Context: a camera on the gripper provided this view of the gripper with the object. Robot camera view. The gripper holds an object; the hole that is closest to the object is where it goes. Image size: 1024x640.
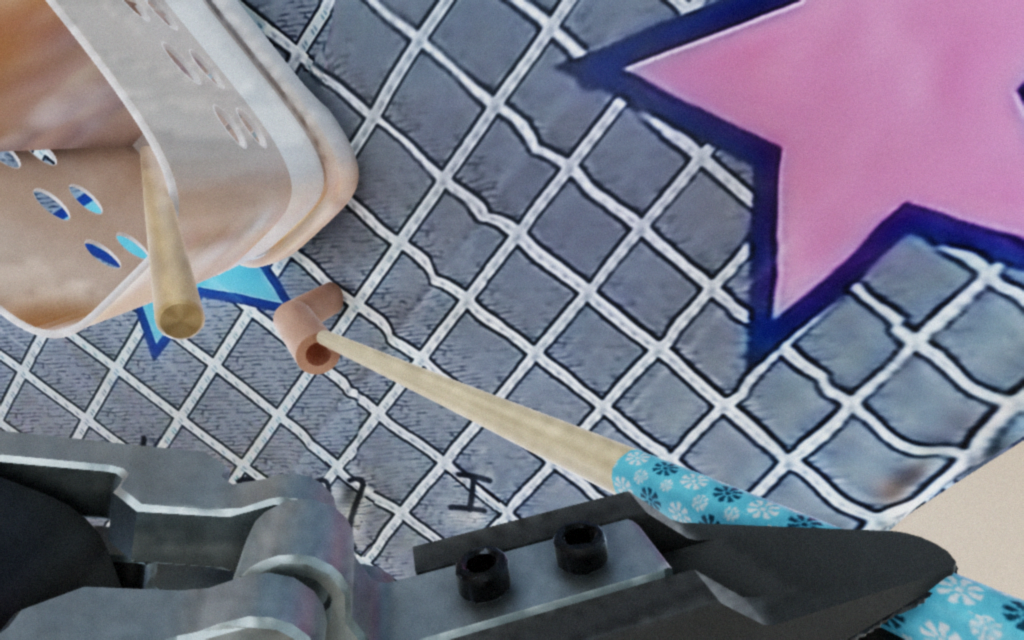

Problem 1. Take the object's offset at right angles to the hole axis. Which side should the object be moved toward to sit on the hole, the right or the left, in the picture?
left
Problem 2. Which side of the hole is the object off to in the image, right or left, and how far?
Right, 2.2 mm
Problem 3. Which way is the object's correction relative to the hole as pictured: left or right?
Left
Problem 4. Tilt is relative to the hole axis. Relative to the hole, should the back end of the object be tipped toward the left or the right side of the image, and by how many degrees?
Toward the left side, 6 degrees
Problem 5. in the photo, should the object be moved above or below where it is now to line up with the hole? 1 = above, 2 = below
2
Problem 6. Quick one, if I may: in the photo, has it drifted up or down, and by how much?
Up, 6.9 mm
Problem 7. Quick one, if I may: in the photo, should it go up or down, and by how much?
Down, 6.9 mm
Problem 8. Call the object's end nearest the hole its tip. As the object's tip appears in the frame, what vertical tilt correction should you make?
Tip tilted up
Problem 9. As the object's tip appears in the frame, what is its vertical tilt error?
Tip tilted down
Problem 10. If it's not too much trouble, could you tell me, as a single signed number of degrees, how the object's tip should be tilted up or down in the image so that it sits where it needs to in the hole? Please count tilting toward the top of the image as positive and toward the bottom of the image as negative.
+9°
